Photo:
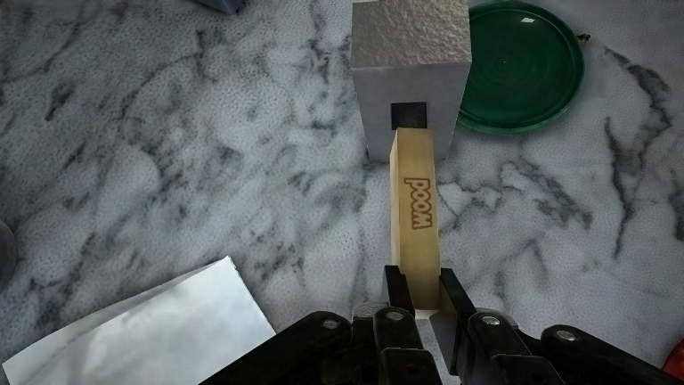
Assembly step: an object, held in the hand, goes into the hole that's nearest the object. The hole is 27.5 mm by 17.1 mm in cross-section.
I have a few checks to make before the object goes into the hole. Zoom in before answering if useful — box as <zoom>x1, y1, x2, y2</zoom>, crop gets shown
<zoom>180, 5, 560, 385</zoom>
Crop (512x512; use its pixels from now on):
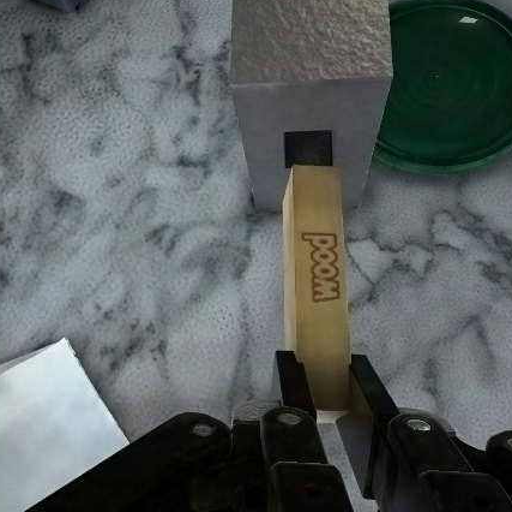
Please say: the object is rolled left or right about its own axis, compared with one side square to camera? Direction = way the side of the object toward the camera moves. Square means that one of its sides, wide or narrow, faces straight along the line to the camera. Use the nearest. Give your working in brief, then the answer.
Across its leading end, its midline runs from [287, 184] to [331, 186]
Square to the camera, that would run from [286, 186] to [331, 183]
So it's rolled about 11° right
Answer: Right
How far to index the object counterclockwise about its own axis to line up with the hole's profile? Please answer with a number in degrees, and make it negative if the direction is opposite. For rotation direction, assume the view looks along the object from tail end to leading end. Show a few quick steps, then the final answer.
Across its leading end, its midline runs from [287, 184] to [331, 186]
Matched to the hole, that would run from [286, 186] to [331, 184]
So it's rolled about 9° clockwise
Answer: 9
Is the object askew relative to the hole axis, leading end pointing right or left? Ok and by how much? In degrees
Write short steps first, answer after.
Leading end at [309, 185]
50 mm back along its center line: [314, 332]
If it were straight, that would be at [312, 336]
The difference has a component of 2.6 px right
At about 3.35 px/mm, that's 2.6 / 3.35 = 0.8 mm
Its tail end leans asin(0.8 / 50) = 1° that way, so its leading end points left
Answer: Left, 1 degree
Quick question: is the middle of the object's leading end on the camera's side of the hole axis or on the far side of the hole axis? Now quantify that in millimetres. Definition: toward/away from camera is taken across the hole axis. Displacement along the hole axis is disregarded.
Far side, 0.6 mm
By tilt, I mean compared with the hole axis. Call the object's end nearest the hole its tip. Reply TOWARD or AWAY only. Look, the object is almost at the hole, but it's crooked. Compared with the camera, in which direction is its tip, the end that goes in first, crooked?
AWAY
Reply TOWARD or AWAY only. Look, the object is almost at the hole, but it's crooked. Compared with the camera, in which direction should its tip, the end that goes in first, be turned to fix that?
TOWARD
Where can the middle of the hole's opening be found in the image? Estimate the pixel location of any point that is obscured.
[309, 150]
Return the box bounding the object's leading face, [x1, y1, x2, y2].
[282, 164, 339, 203]
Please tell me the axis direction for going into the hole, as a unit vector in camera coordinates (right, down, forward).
[0.03, -0.96, 0.28]
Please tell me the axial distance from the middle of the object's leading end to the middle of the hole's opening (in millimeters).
12.3 mm
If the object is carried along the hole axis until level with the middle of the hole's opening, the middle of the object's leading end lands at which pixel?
[308, 151]
